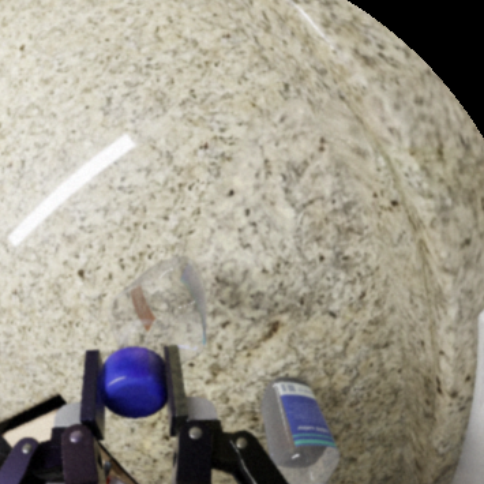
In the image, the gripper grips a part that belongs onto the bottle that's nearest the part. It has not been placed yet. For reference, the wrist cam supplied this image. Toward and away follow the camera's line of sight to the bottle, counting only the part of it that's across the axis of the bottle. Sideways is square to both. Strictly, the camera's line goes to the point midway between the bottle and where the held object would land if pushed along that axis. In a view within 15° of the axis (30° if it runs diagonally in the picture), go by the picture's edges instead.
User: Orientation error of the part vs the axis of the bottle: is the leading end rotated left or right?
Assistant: left
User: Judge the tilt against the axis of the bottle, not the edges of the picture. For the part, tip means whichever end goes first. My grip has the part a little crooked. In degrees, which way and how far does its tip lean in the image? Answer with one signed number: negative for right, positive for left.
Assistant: 18.3°
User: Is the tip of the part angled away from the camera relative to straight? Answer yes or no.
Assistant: no
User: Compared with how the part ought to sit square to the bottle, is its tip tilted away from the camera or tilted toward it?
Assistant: Toward it
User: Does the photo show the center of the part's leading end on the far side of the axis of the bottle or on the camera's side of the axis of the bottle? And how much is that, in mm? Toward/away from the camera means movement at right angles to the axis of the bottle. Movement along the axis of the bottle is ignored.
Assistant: camera's side, 0.4 mm
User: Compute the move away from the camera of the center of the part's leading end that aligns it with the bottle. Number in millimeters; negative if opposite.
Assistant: +0.4
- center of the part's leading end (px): (134, 370)
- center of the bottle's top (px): (145, 348)
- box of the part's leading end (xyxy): [103, 346, 166, 391]
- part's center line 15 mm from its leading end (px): (135, 394)
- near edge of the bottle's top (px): (156, 326)
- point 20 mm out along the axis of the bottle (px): (137, 365)
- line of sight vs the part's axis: 44.5 degrees
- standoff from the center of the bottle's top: 25.9 mm
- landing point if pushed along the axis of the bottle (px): (146, 347)
